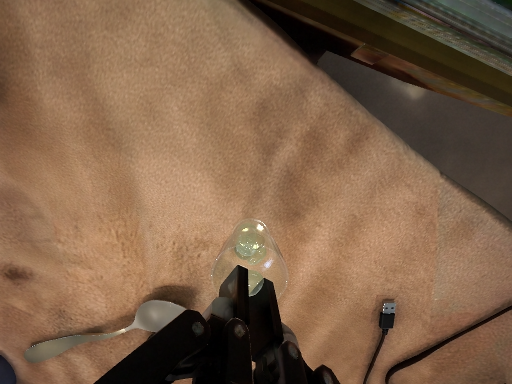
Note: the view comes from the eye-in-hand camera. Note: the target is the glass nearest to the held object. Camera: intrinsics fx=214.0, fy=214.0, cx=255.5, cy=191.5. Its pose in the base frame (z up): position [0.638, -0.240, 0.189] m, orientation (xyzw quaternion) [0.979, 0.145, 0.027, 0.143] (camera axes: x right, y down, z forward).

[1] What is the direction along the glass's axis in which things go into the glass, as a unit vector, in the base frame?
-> [0.00, 0.00, -1.00]
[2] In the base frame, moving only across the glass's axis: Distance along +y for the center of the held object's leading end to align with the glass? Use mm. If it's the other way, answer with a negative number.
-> -2.2
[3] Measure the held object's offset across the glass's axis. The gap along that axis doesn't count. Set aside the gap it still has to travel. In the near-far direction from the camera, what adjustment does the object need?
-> Move it farther from the camera.
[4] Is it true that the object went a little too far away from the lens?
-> No
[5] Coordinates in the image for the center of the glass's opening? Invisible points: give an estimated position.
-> x=249, y=278
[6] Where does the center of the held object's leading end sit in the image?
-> x=248, y=279
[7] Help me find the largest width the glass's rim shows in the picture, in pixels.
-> 73 px
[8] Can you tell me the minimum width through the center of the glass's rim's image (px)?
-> 62 px
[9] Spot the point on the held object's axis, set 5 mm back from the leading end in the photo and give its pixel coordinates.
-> x=248, y=285
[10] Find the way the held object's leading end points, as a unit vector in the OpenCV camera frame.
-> [-0.03, -0.33, 0.94]
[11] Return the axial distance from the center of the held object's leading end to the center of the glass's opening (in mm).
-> 4.1 mm
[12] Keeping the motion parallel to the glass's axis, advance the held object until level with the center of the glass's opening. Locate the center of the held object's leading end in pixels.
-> x=249, y=274
